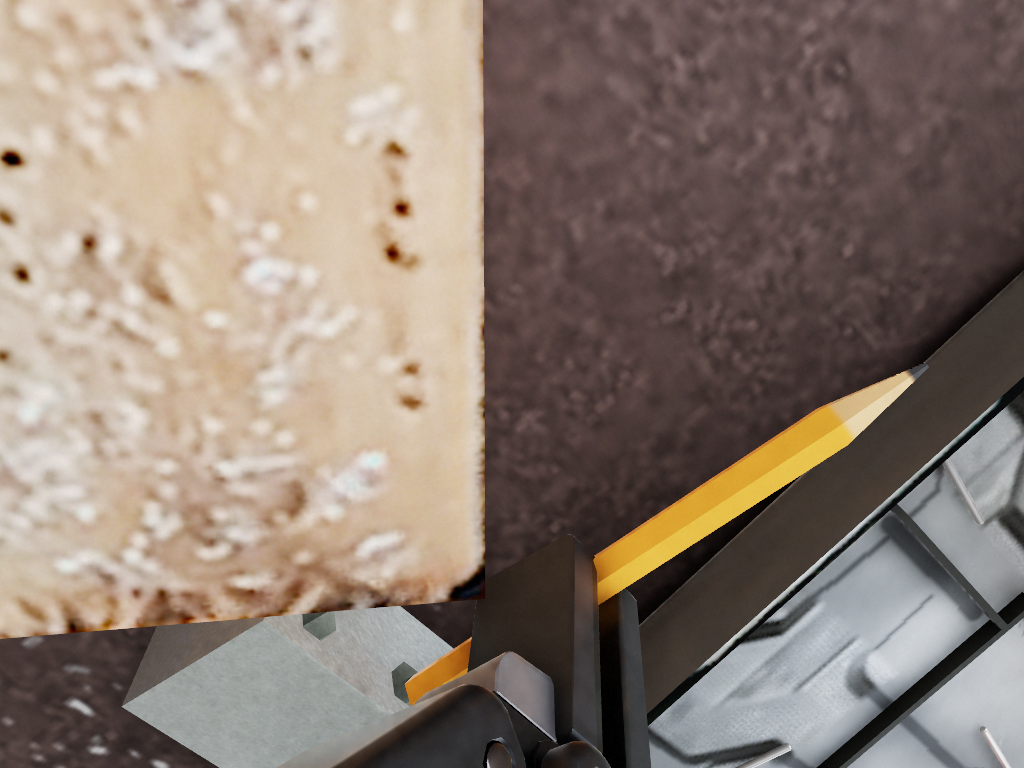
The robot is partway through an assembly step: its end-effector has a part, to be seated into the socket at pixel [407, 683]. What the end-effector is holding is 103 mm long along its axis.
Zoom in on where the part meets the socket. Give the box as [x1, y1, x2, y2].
[300, 558, 510, 768]
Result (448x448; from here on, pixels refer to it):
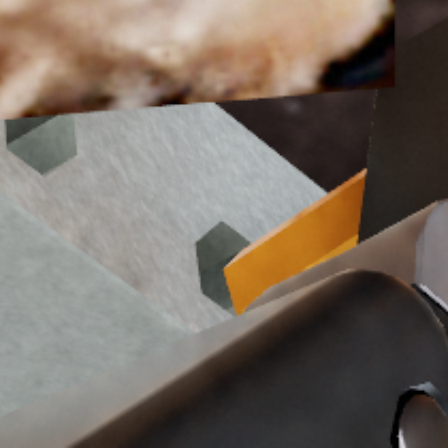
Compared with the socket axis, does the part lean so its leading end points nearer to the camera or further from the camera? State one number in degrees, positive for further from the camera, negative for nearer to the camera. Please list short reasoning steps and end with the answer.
If it were straight, the part would be seen about 47° from end-on
It's seen about 59° from end-on
Its tail end leans 59 - 47 = 12° further from the camera, so its leading end points nearer to the camera
So: -12
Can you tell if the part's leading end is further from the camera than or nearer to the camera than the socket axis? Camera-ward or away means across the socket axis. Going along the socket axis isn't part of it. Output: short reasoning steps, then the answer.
Leading end at [253, 293], socket at [228, 268]
Gap along the axis ≈ 11.6 mm
Pushed straight in, it lands at [164, 335]
Its miss has a component of 83.9 px nearer to the camera
Scale that way ≈ 7.93 px/mm
Offset = 83.9 / 7.93 = 10.6 mm
So: nearer
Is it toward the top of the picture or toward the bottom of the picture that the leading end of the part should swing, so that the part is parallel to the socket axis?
up
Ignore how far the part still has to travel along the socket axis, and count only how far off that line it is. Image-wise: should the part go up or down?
Up
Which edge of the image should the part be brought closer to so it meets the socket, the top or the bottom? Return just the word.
top
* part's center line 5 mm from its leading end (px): [297, 265]
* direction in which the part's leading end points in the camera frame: [-0.78, 0.58, 0.23]
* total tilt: 14 deg
